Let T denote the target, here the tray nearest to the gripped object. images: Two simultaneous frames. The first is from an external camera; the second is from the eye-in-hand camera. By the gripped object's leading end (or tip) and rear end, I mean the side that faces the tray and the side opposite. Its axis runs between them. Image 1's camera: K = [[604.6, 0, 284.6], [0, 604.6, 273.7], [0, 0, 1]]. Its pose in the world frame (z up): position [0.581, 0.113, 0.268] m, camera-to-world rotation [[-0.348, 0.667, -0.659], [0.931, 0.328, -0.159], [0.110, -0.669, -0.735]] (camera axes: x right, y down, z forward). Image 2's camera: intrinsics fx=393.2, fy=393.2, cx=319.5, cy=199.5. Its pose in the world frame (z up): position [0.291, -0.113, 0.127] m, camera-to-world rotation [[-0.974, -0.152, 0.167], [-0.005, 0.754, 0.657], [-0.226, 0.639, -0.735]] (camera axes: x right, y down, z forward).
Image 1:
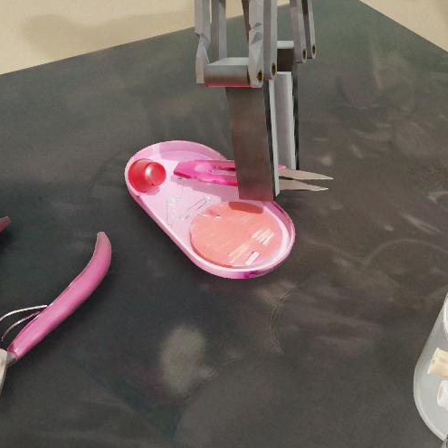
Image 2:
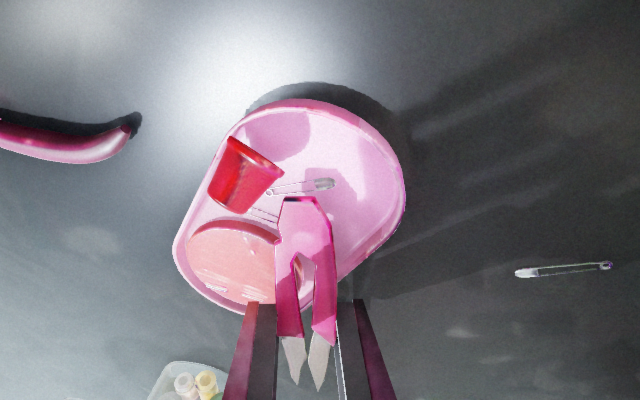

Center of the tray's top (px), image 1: [207, 199]
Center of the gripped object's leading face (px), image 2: [307, 304]
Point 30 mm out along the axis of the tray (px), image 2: [241, 305]
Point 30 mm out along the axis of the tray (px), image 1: [208, 158]
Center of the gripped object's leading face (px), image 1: [250, 177]
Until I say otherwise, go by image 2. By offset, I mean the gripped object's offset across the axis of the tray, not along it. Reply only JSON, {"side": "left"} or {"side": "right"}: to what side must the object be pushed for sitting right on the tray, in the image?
{"side": "left"}
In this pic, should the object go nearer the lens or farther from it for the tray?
Nearer
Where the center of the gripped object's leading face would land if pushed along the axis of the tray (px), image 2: [314, 280]
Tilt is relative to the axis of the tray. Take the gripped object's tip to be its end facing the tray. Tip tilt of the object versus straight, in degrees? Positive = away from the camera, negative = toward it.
+13°
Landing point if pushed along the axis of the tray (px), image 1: [249, 192]
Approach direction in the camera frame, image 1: [-0.11, 0.67, 0.74]
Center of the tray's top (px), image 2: [270, 240]
